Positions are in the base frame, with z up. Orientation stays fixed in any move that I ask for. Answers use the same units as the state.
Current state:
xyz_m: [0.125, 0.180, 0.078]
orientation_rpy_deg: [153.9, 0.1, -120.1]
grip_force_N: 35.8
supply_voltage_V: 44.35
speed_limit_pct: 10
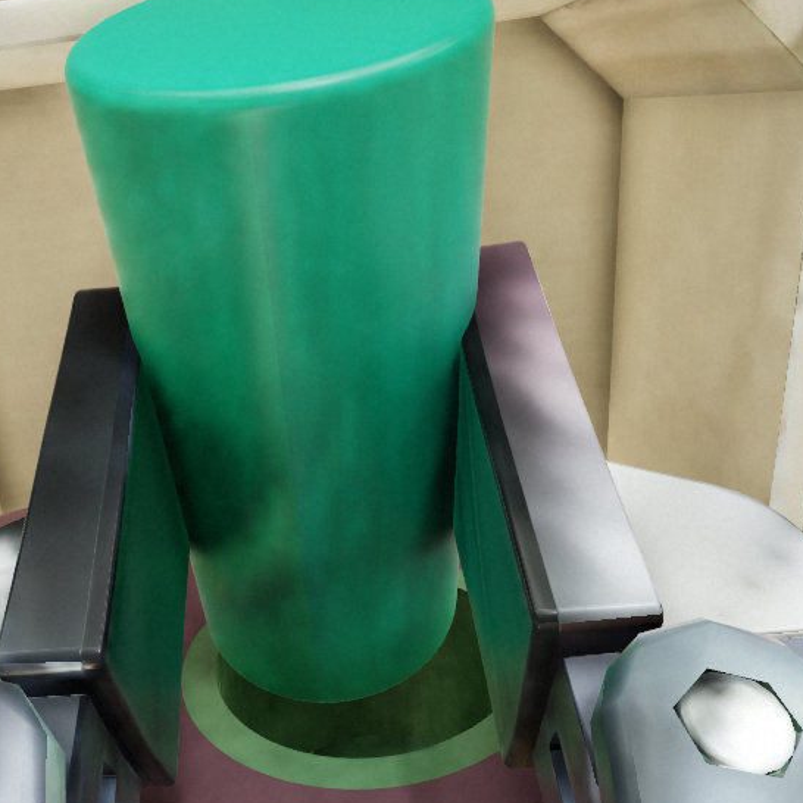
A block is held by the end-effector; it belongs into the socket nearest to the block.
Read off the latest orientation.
[153.9, 0.1, -120.1]
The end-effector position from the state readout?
[0.125, 0.180, 0.078]
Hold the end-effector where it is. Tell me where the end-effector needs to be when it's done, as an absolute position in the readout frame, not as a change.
[0.125, 0.180, 0.078]
